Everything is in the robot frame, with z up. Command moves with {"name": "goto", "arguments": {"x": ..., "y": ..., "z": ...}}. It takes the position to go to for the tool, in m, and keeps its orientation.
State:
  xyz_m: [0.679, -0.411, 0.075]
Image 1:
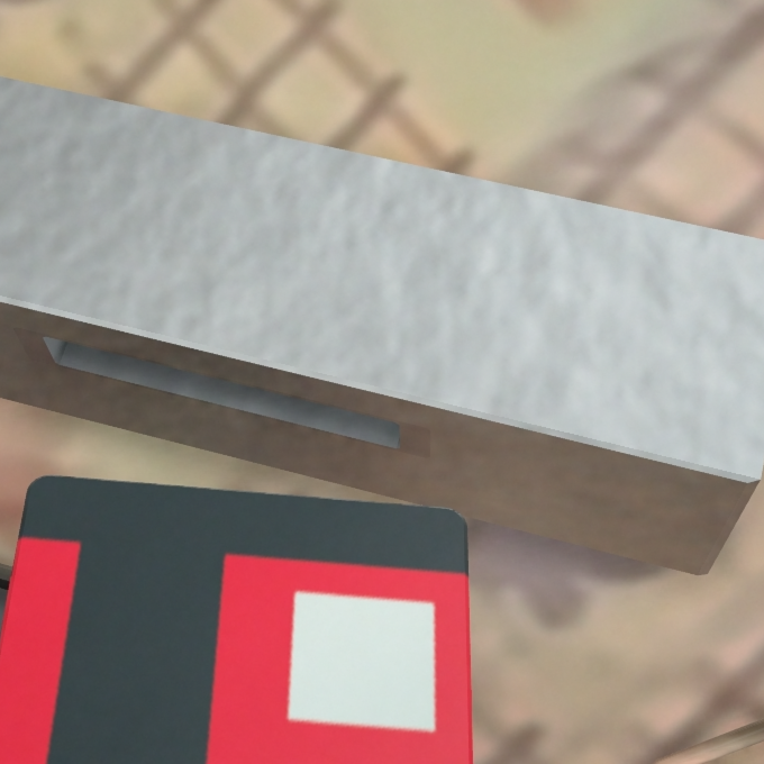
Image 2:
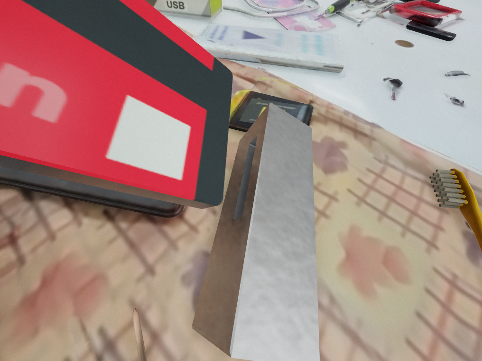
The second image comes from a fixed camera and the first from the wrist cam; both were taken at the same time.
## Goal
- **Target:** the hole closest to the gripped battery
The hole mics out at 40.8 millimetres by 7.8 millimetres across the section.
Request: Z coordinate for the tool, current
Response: 0.075
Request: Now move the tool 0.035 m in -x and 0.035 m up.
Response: {"name": "goto", "arguments": {"x": 0.644, "y": -0.411, "z": 0.110}}
